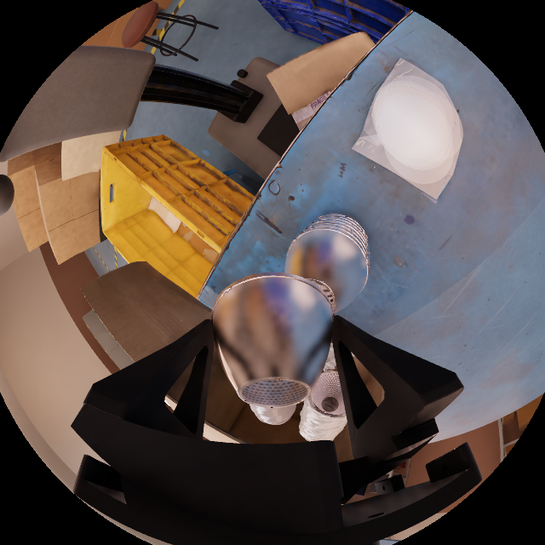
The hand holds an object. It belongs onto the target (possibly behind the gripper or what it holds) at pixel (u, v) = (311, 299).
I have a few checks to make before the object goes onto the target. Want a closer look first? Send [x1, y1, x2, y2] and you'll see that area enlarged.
[140, 230, 380, 470]
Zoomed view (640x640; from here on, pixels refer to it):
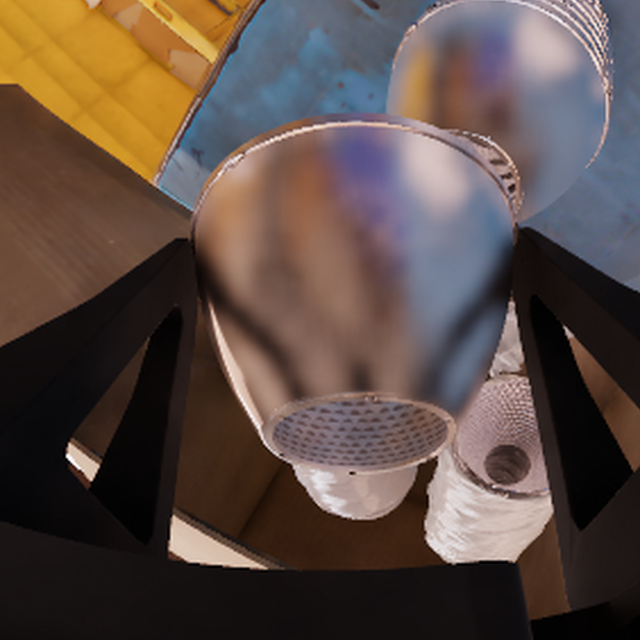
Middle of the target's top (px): (458, 185)
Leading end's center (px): (354, 252)
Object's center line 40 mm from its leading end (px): (359, 415)
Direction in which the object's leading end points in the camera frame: [-0.02, -0.51, 0.86]
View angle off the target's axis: 39°
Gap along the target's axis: 28.4 mm
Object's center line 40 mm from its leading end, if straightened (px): (256, 395)
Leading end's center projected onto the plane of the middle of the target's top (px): (401, 179)
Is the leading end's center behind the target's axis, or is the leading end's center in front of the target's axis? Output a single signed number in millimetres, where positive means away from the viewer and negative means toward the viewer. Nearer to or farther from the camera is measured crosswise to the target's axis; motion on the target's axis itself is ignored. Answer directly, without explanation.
+7.5
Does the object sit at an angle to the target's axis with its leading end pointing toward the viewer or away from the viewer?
Away
